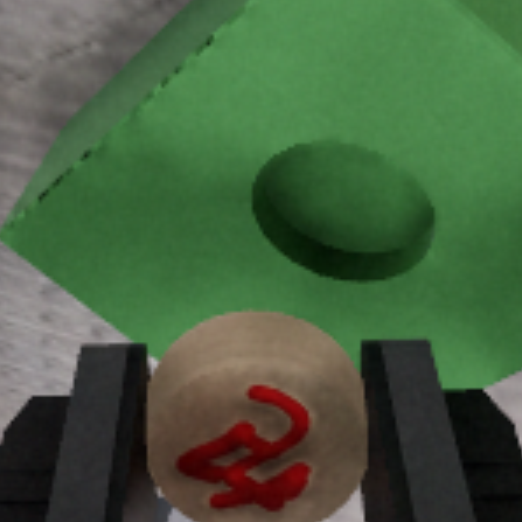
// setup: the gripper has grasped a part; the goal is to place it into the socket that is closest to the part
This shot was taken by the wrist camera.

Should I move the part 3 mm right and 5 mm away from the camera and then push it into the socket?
Not yet. Tilt the part's tail end 12.3° left and 17.7° away from the camera, pivoting on its leading end. Then make that move, and guide it straight in.

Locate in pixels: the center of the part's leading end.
(255, 395)

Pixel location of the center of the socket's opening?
(341, 214)

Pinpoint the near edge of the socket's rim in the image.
(363, 147)

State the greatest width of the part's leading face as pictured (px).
212

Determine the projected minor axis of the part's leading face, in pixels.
174

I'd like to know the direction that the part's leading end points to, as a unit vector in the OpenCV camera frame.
[0.04, -0.38, 0.93]

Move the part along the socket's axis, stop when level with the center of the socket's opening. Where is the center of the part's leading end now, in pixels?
(326, 179)
